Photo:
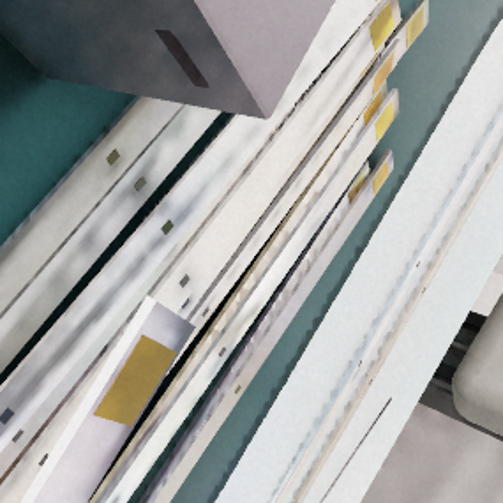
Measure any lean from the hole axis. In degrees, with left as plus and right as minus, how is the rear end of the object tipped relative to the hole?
+2°

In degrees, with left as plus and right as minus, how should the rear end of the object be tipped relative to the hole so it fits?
-2°

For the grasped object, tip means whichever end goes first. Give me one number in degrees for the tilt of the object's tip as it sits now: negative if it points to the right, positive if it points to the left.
-2°

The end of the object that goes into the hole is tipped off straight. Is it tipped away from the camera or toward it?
toward

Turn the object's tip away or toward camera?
away

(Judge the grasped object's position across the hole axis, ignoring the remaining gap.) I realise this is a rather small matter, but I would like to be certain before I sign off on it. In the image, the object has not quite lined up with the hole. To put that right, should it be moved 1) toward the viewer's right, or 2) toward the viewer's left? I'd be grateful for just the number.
2

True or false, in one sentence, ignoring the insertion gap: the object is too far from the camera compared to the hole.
False, it is not too far from the camera.
